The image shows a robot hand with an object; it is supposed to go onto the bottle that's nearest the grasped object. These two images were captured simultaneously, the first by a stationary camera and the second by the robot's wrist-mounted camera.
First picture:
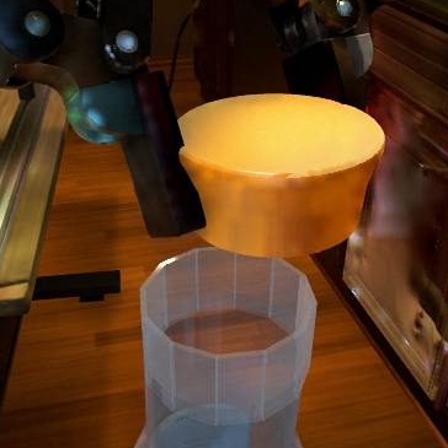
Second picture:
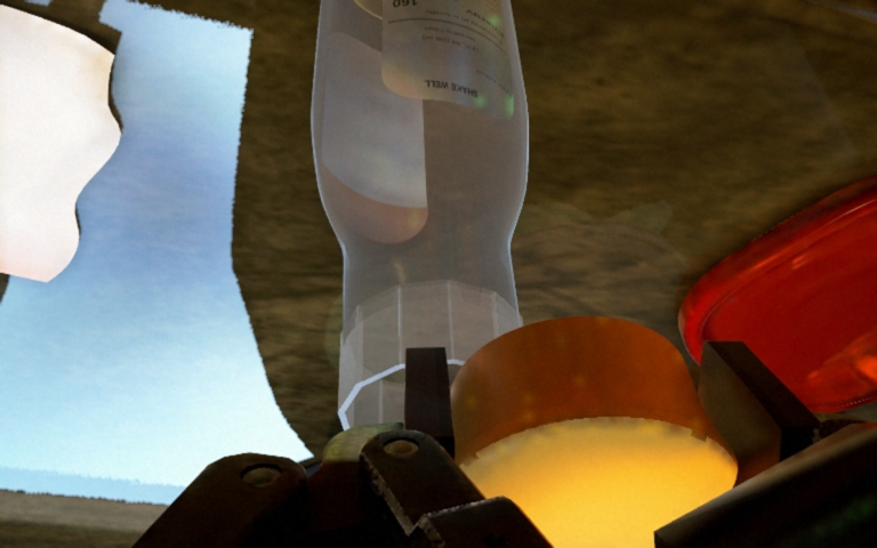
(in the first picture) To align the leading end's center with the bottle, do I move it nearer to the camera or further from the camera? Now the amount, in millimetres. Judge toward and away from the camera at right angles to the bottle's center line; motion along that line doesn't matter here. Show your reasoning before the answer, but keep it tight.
The first picture: leading end at (272, 211), bottle at (226, 294)
The second picture: leading end at (568, 393), bottle at (437, 416)
Let g be the gap along the axis, d the offset away from the first picture's camera, and s the offset to the right in the first picture
s ≈ 10.4 mm
In the first picture it looks 21.9 mm out along the axis: 0.78 g + 0.63 d - 0.03 s = 21.9
In the second picture it looks -3.0 mm out along the axis: 0.85 g - 0.42 d + 0.33 s = -3.0
Solving: g = 6.1 mm, d = 27.7 mm
Answer: Nearer, 27.7 mm
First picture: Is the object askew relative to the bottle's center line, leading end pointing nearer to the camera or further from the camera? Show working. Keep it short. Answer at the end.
Leading end at (272, 211)
20 mm back along its center line: (273, 141)
If it were straight, that would be at (276, 142)
The difference has a component of 1.2 px further from the camera
At about 1.71 px/mm, that's 1.2 / 1.71 = 0.7 mm
Its tail end leans asin(0.7 / 20) = 2° that way, so its leading end points nearer to the camera
Answer: Nearer
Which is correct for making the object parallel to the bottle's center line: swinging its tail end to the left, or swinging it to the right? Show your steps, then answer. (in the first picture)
Leading end at (272, 211)
20 mm back along its center line: (273, 141)
If it were straight, that would be at (276, 142)
The difference has a component of 2.9 px to the left
At about 4.06 px/mm, that's 2.9 / 4.06 = 0.7 mm
Its tail end leans asin(0.7 / 20) = 2° that way, so its leading end points to the right
Answer: Right
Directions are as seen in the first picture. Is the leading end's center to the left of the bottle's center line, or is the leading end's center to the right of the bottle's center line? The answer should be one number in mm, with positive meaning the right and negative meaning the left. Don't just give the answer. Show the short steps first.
Leading end at (272, 211), bottle at (226, 294)
Gap along the axis ≈ 6.3 mm
Pushed straight on, it lands at (271, 231)
Its miss has a component of 41.6 px to the right
Scale that way ≈ 4.0 px/mm
Offset = 41.6 / 4.0 = 10.4 mm
Answer: 10.4
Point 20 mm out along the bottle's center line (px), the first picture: (228, 221)
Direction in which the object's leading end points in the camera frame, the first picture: [0.02, 0.87, 0.49]
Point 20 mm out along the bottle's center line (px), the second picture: (442, 505)
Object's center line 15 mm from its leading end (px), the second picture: (579, 461)
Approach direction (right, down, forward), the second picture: [-0.04, -0.75, 0.66]
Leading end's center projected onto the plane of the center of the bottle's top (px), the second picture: (564, 366)
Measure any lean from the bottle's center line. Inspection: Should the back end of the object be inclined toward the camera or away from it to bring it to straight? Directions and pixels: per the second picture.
The back end should be inclined 3° away from the camera.
